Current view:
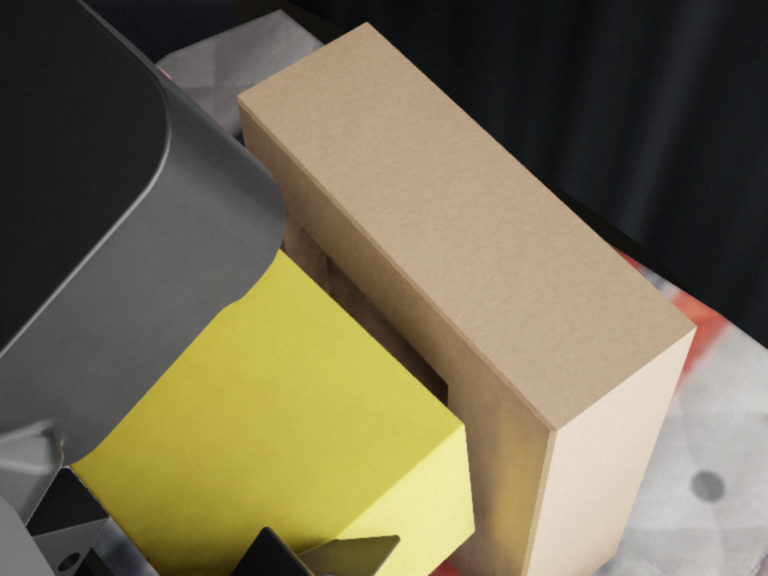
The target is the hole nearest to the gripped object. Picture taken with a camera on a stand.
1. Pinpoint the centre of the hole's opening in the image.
(364, 360)

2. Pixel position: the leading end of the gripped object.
(376, 390)

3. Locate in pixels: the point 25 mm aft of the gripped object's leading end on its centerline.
(287, 467)

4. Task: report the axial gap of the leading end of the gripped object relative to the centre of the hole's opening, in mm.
7.6

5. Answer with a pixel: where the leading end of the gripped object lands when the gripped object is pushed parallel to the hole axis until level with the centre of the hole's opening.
(405, 370)

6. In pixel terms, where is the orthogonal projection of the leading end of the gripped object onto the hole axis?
(337, 378)

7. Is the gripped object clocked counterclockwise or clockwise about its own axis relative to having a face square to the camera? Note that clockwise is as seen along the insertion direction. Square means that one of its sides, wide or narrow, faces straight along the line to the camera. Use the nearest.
counterclockwise

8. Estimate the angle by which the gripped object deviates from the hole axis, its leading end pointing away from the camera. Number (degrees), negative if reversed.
-3

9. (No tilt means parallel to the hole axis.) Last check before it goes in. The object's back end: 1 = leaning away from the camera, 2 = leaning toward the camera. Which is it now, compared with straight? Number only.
1

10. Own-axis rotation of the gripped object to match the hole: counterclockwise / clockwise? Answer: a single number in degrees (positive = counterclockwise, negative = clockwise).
0

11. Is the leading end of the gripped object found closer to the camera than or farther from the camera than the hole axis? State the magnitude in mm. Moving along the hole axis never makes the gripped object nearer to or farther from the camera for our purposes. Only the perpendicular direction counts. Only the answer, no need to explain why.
21.6 mm closer

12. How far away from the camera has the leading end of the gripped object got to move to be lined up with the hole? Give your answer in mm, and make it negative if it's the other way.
21.6

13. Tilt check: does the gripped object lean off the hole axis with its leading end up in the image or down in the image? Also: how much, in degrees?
6 degrees up

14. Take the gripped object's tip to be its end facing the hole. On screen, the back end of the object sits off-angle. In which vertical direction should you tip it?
Up

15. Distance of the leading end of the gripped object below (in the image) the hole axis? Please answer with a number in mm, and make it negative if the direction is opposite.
7.0

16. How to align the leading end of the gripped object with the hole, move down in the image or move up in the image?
up

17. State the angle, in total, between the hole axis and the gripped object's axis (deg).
7
